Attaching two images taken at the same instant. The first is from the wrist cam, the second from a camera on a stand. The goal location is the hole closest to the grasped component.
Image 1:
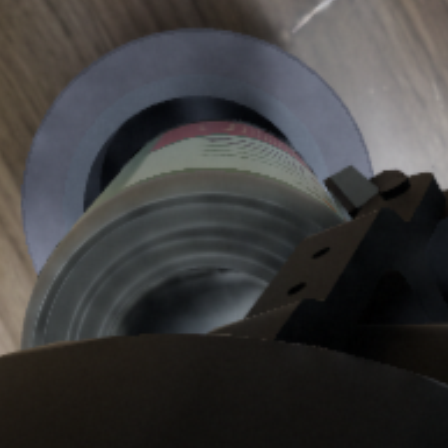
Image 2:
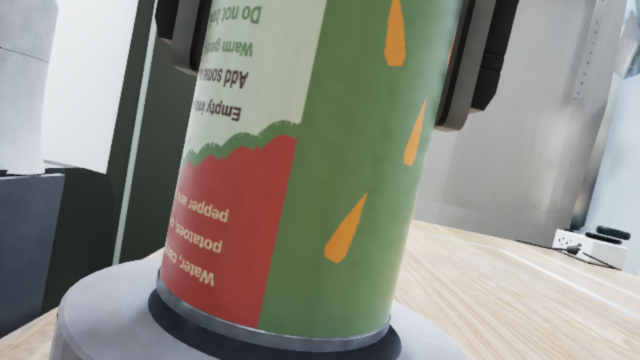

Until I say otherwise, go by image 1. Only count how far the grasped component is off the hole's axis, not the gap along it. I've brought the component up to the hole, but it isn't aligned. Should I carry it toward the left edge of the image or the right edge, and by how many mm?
The left edge, 5 mm
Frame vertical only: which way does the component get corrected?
Toward the top
